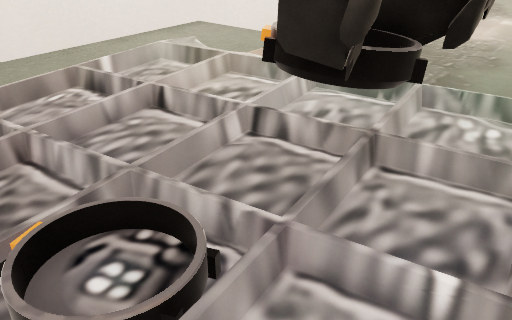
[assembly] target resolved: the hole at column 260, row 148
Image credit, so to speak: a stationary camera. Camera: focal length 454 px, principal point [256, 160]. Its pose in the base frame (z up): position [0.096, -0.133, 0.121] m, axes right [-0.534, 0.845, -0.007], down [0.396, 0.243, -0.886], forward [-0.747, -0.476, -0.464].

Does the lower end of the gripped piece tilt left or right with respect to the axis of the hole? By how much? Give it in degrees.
6 degrees left
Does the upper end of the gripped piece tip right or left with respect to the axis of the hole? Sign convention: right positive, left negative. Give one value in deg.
6
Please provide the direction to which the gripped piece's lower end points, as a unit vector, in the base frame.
[0.11, -0.07, -0.99]
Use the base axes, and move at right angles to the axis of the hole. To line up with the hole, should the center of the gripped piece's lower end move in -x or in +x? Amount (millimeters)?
12 mm +x
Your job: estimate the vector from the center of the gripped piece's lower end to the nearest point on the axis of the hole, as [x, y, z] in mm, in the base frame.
[12.5, -22.2, 0.0]
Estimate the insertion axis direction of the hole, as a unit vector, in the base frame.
[0.00, 0.00, -1.00]
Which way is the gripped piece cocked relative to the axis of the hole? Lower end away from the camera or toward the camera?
Toward
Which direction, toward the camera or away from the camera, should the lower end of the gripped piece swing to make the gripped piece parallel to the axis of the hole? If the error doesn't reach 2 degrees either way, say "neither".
Away
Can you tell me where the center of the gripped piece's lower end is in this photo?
[338, 70]
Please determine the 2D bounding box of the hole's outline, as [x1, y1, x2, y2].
[136, 105, 367, 217]
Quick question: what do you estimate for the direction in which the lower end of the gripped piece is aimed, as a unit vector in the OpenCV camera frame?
[-0.11, 0.90, 0.41]
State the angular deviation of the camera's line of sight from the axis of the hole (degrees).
64
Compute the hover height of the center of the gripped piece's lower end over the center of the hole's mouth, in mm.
28
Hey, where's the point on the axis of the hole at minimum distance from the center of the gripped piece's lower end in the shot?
[259, 70]
